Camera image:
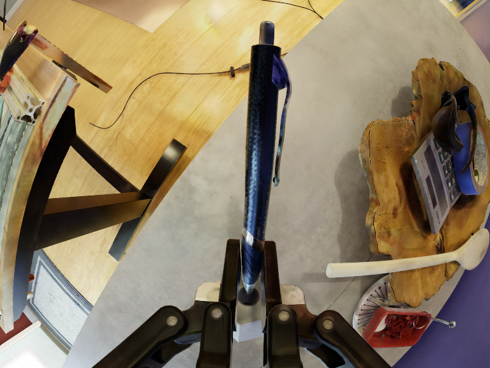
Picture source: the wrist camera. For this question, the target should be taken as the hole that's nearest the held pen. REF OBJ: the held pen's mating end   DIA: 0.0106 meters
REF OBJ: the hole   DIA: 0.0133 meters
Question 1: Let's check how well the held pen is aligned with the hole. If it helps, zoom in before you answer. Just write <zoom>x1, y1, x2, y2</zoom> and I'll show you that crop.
<zoom>210, 230, 310, 330</zoom>
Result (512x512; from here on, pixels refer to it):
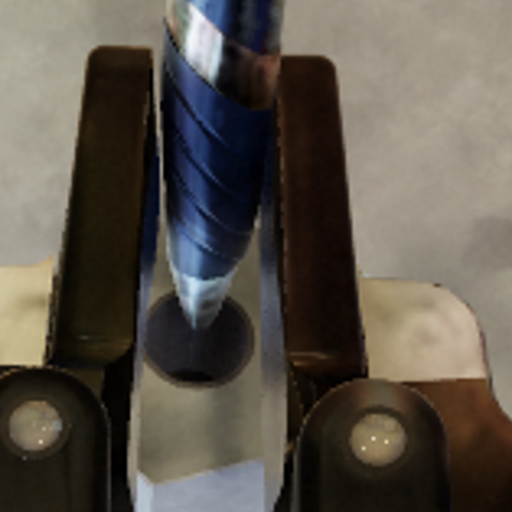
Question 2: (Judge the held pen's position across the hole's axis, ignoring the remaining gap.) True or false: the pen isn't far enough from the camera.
False
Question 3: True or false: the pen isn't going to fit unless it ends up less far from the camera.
True
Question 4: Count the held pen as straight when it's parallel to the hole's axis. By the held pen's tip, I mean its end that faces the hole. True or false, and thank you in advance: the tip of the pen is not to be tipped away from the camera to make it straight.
False
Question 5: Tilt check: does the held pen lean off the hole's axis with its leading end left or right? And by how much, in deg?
Right, 1 degree
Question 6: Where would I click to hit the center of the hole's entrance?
[196, 337]
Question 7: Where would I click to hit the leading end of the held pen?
[199, 321]
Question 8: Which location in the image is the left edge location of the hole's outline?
[143, 330]
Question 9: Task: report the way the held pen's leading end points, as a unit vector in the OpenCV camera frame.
[-0.04, 0.89, 0.45]
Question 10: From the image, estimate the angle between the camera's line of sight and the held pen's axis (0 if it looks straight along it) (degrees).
35 degrees
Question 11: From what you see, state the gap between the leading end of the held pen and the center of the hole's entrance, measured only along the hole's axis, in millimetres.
1.5 mm
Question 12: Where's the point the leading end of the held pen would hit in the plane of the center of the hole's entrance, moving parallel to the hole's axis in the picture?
[198, 326]
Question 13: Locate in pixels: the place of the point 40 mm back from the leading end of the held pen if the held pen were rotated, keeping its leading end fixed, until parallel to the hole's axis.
[222, 142]
